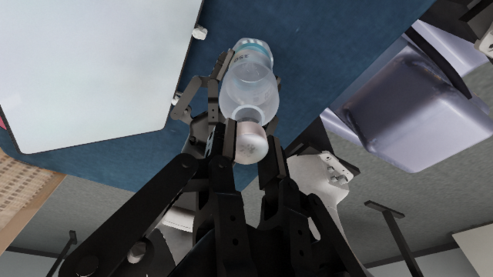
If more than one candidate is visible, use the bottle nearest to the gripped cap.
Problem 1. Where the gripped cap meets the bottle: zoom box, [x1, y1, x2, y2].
[200, 70, 300, 170]
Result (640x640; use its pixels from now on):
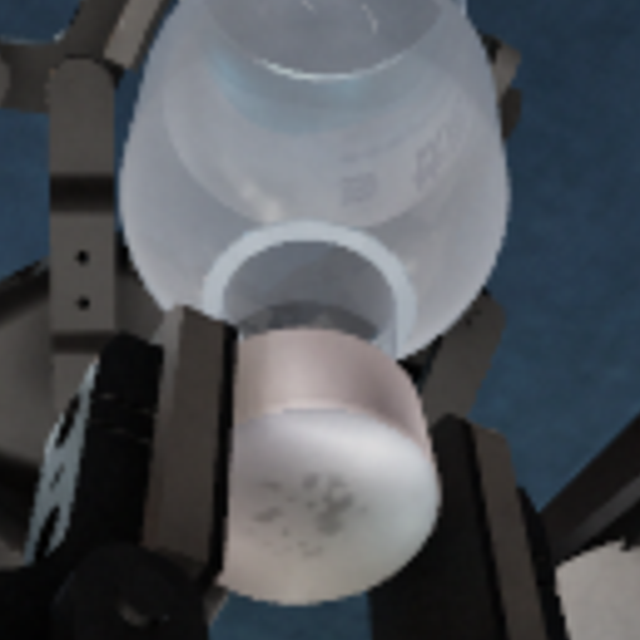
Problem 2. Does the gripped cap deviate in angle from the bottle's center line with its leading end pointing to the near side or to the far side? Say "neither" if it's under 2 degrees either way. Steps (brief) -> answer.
Leading end at x=296, y=430
10 mm back along its center line: x=303, y=485
If it were straight, that would be at x=293, y=491
The difference has a component of 5.8 px to the near side
At about 6.02 px/mm, that's 5.8 / 6.02 = 1.0 mm
Its rear end leans asin(1.0 / 10) = 6° that way, so its leading end points to the far side
Final answer: far side
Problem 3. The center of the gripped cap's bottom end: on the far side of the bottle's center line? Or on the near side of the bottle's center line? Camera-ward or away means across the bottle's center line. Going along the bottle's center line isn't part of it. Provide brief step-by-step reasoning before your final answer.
Leading end at x=296, y=430, bottle at x=308, y=311
Gap along the axis ≈ 34.3 mm
Pushed straight on, it lands at x=305, y=261
Its miss has a component of 50.1 px to the near side
Scale that way ≈ 5.62 px/mm
Offset = 50.1 / 5.62 = 8.9 mm
Final answer: near side
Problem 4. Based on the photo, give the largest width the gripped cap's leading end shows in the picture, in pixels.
251
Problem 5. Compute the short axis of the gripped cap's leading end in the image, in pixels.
194
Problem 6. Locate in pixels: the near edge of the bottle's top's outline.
x=313, y=221
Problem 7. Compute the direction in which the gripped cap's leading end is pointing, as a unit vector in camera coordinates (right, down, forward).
[-0.07, -0.63, 0.78]
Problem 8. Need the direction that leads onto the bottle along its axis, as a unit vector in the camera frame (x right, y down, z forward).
[0.04, -0.70, 0.72]
